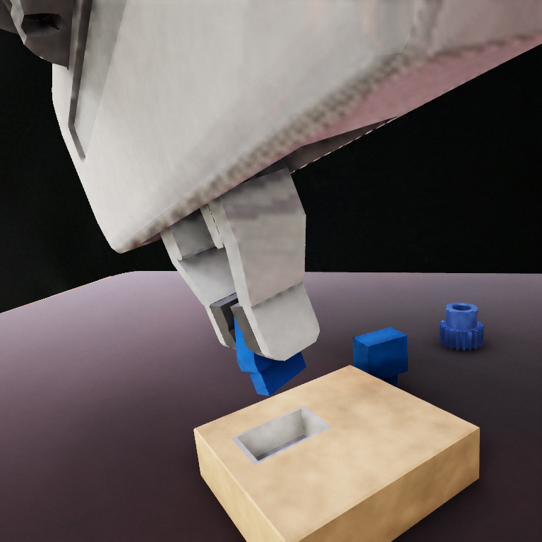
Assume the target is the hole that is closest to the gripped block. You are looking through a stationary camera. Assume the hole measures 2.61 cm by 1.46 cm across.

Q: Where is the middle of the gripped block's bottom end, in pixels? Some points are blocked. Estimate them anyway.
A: (282, 380)
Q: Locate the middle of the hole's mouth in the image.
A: (281, 432)
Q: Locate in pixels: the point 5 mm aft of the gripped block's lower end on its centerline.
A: (277, 366)
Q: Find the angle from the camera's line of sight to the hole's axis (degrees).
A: 56 degrees
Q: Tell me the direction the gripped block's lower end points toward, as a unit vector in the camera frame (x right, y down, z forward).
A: [0.36, 0.92, 0.13]
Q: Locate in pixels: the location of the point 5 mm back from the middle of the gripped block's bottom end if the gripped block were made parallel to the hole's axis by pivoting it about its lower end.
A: (281, 365)
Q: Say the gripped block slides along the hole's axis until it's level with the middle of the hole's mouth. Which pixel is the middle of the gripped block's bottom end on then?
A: (287, 428)
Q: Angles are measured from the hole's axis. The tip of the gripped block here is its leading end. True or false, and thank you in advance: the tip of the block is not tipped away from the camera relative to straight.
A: True
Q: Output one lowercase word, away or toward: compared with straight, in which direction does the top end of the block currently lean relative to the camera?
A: away
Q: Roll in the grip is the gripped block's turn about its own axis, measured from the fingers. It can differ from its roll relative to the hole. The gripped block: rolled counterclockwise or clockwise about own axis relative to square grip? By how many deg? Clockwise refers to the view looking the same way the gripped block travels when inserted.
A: counterclockwise, 12 degrees
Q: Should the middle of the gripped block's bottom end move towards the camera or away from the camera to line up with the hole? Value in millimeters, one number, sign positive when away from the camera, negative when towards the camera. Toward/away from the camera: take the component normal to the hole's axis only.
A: -2
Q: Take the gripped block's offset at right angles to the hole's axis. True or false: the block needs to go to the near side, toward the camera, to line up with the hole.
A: True
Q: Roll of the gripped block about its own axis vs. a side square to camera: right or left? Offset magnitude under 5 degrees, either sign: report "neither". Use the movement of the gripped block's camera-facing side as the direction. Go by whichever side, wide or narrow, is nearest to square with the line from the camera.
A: right
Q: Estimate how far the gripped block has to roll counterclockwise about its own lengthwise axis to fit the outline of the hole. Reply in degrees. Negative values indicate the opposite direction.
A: -12
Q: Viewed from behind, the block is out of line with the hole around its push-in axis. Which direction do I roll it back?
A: Clockwise
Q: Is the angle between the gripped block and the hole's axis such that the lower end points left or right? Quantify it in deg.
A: right, 15 degrees
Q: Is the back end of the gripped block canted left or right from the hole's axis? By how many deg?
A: left, 15 degrees
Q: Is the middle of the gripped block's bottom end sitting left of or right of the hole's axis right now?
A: right
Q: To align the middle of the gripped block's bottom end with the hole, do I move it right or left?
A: left
